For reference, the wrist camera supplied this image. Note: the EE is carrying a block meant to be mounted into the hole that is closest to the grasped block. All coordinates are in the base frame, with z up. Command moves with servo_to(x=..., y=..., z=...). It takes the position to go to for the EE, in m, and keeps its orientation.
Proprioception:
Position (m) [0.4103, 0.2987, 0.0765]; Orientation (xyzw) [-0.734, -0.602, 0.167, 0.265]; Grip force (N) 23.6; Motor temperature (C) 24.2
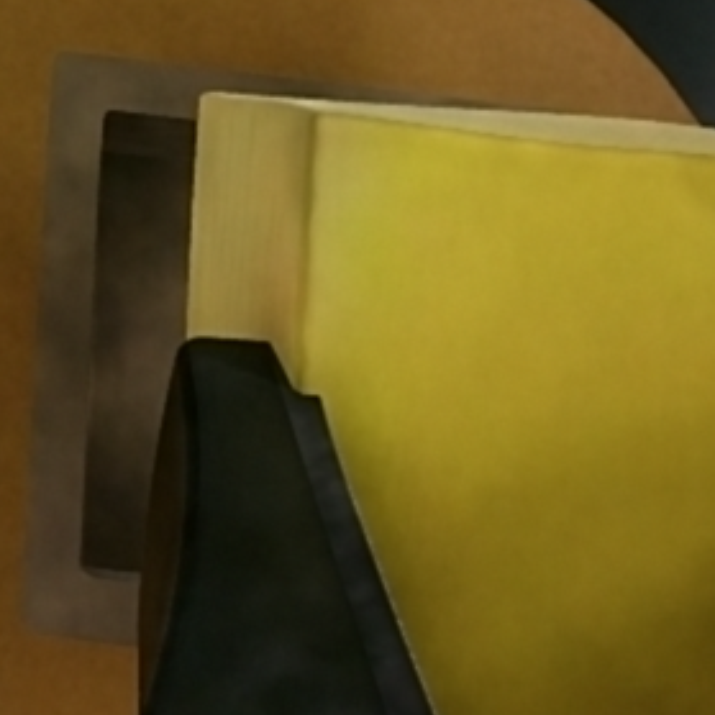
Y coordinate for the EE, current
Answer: 0.2987
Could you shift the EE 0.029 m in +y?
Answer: servo_to(x=0.4103, y=0.3277, z=0.0765)
